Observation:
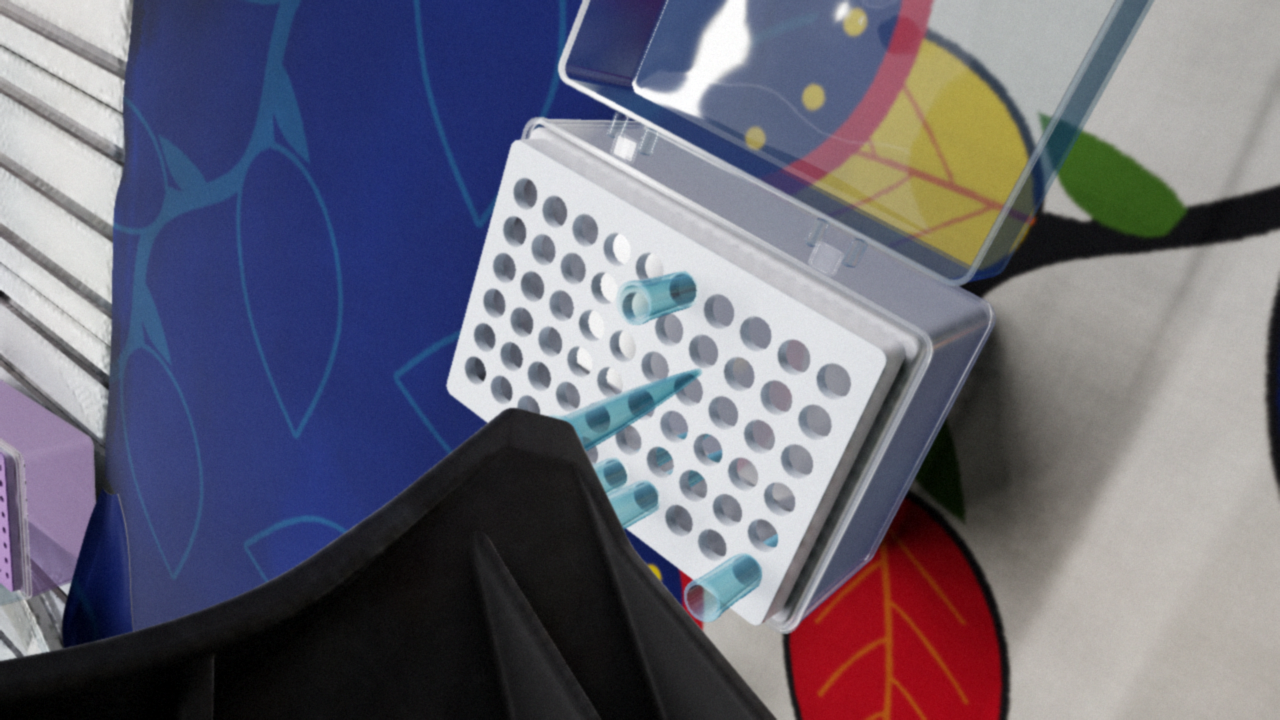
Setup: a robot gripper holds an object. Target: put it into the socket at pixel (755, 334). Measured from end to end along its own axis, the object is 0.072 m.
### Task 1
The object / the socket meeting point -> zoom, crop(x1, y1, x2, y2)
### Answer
crop(570, 270, 810, 510)
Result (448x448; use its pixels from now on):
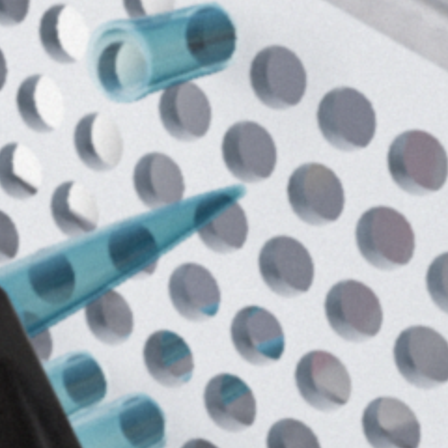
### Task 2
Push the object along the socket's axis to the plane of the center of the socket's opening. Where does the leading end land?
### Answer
(349, 150)
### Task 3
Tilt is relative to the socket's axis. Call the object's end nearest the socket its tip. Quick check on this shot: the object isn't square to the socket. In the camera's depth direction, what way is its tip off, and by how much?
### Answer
Away from the camera, 7°
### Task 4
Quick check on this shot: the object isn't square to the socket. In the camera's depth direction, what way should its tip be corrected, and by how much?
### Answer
Toward the camera, 7°
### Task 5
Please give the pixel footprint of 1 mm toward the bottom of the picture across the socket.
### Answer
8.4
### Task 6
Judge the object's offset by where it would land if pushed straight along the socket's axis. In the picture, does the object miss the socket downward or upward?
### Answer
It misses downward in the picture.
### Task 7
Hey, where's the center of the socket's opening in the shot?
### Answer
(346, 120)
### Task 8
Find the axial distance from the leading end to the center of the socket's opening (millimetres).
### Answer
23.6
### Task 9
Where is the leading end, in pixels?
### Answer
(240, 189)
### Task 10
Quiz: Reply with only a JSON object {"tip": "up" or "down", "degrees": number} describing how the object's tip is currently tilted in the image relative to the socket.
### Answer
{"tip": "up", "degrees": 3}
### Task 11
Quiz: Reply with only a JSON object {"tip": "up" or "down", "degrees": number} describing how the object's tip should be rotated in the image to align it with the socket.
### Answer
{"tip": "down", "degrees": 3}
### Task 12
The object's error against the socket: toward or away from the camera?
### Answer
Away
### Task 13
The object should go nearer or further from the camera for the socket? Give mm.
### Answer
Nearer, 1.0 mm.
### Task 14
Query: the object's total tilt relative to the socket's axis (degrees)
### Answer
7
